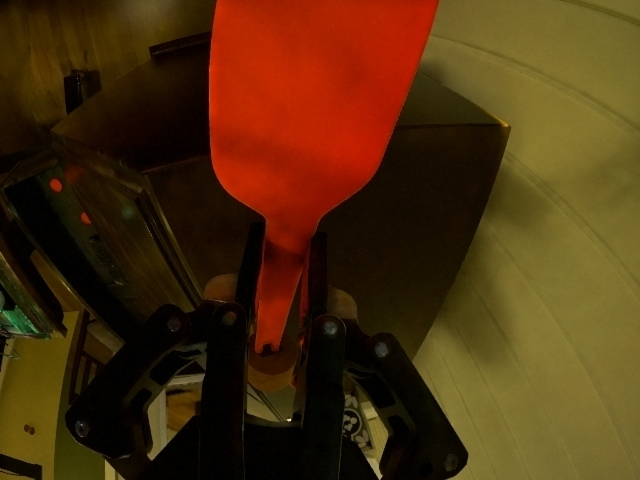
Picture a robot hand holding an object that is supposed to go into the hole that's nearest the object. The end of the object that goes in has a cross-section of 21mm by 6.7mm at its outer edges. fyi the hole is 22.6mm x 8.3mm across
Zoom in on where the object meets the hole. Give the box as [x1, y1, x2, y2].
[210, 290, 310, 390]
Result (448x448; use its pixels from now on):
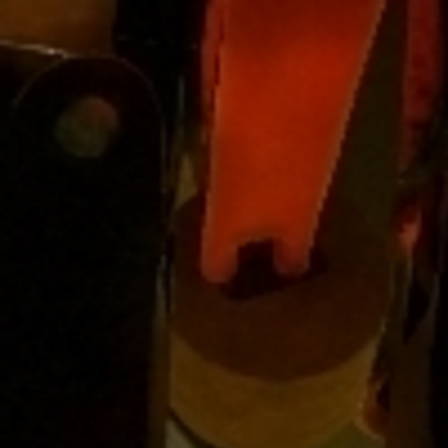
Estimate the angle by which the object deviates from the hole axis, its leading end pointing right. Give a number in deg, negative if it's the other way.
-1
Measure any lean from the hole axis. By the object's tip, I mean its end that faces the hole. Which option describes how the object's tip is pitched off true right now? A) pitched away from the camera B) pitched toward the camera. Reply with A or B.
A
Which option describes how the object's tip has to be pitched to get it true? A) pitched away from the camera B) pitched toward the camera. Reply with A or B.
B
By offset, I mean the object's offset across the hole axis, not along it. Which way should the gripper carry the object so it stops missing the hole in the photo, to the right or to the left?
It should carry it to the right.
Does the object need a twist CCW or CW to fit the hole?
It needs a 14° twist CCW.
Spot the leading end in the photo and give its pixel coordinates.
(253, 266)
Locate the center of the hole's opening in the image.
(273, 272)
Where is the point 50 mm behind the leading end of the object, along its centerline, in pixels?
(268, 174)
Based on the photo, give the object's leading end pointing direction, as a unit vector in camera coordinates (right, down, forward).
[-0.21, 0.62, 0.76]
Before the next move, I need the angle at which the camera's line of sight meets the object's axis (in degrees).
18°
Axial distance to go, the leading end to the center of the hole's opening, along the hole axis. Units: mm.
2.7 mm
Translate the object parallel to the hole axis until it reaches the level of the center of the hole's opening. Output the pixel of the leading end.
(252, 272)
